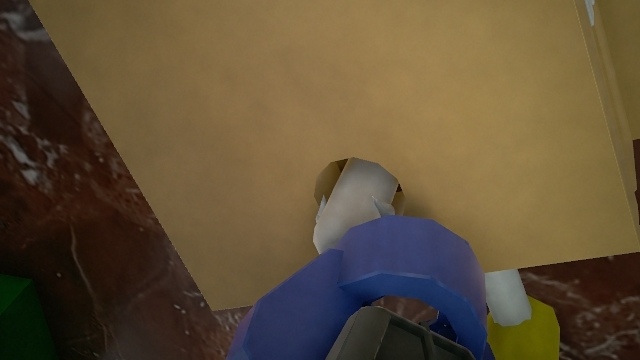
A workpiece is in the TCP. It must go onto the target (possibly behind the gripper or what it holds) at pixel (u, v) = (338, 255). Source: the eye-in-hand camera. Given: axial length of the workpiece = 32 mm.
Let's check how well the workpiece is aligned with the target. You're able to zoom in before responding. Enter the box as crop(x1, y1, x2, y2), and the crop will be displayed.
crop(280, 40, 600, 360)
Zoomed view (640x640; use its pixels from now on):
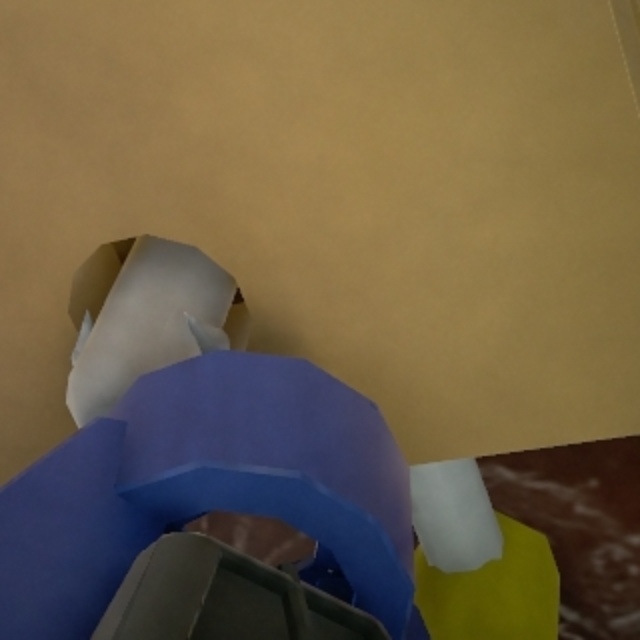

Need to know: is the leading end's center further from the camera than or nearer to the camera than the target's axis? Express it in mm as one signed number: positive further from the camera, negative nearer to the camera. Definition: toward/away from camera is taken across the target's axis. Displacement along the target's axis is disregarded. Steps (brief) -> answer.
Leading end at [246, 477], target at [116, 430]
Gap along the axis ≈ 2.8 mm
Pushed straight on, it lands at [254, 451]
Its miss has a component of 29.1 px nearer to the camera
Scale that way ≈ 10.75 px/mm
Offset = 29.1 / 10.75 = 2.7 mm
Answer: -2.7

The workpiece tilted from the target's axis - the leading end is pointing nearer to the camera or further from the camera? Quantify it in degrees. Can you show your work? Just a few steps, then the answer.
If it were straight, the workpiece would be seen about 42° from end-on
It's seen about 39° from end-on
Its rear end leans 42 - 39 = 3° nearer to the camera, so its leading end points further from the camera
Answer: further, 3°
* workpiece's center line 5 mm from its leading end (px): [242, 525]
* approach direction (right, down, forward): [0.28, -0.54, 0.80]
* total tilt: 8°
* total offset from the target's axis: 10.0 mm
